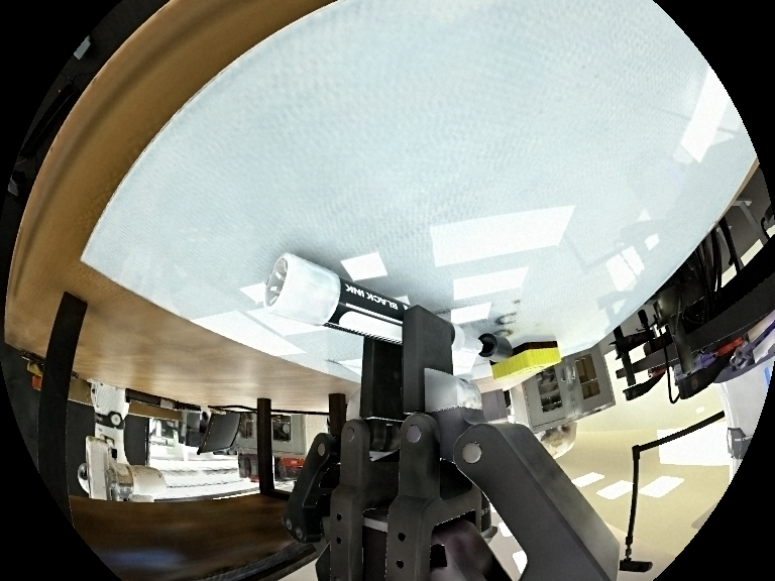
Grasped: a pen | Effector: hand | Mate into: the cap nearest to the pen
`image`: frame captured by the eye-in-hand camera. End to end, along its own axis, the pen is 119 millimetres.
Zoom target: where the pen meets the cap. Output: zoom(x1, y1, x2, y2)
zoom(410, 290, 520, 400)
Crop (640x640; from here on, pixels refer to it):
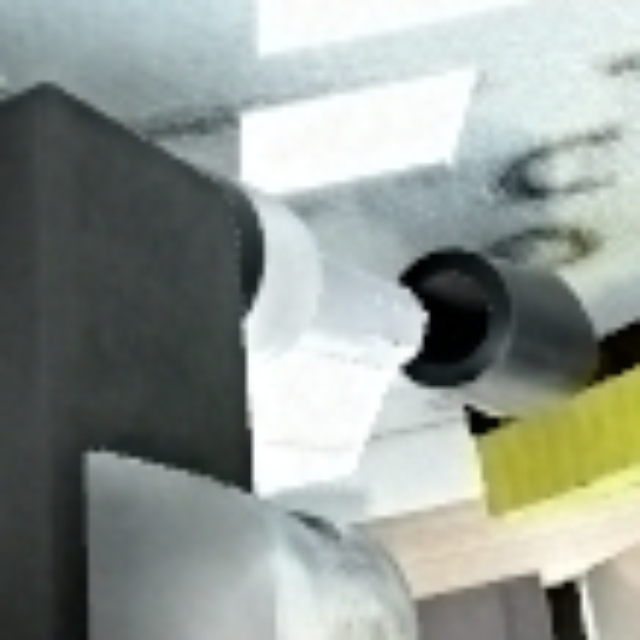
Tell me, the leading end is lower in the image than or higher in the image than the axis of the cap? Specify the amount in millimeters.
2.7 mm lower
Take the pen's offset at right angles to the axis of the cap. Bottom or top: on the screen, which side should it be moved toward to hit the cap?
top
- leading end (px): [386, 327]
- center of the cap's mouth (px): [445, 318]
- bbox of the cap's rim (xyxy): [403, 271, 488, 365]
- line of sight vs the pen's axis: 28 degrees
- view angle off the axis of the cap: 25 degrees
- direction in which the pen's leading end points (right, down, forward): [0.70, 0.30, 0.65]
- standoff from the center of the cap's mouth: 12.5 mm
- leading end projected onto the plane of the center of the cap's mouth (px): [436, 342]
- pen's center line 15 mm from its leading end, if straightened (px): [317, 307]
